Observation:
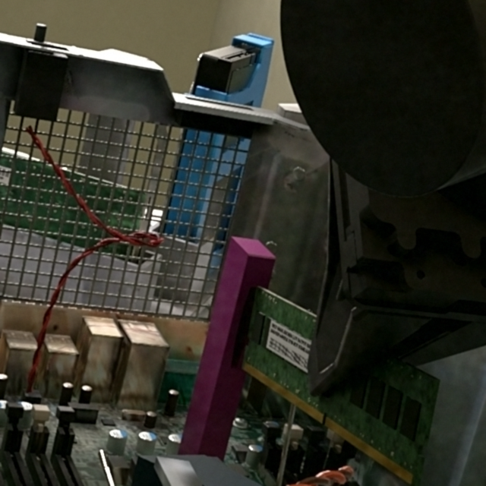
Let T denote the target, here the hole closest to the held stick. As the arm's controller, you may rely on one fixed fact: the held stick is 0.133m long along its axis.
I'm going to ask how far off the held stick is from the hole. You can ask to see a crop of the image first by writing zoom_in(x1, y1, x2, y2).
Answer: zoom_in(140, 206, 420, 486)
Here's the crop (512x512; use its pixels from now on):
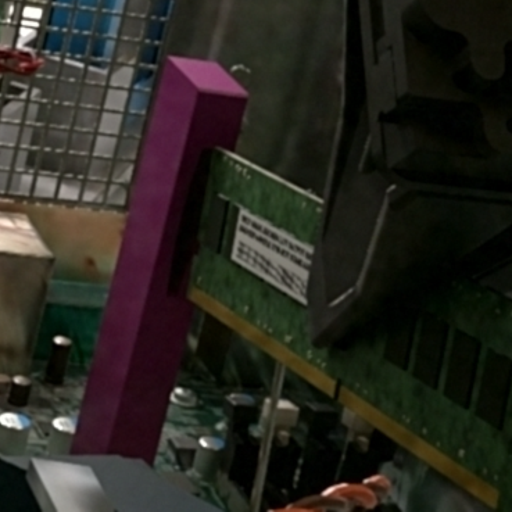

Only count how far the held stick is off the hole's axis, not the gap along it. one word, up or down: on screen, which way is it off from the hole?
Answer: up

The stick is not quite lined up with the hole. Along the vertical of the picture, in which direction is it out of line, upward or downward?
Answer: Upward

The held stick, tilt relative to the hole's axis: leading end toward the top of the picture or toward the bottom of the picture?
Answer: Down

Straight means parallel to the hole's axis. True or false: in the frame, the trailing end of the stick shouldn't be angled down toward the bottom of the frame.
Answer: False

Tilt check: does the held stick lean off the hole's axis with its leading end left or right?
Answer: Left

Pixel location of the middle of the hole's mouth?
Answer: (190, 223)

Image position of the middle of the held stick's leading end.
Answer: (203, 222)

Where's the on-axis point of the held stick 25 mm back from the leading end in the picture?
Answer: (251, 251)

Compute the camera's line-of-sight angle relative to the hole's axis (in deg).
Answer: 30 degrees

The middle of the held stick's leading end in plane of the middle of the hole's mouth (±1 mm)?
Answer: No

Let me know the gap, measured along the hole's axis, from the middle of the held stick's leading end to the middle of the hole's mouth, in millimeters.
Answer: 6.1 mm

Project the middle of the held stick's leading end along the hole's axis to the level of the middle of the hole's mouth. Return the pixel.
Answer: (193, 211)

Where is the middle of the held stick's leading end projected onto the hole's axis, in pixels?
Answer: (199, 234)

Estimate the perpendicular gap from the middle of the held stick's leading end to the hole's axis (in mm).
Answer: 2.7 mm
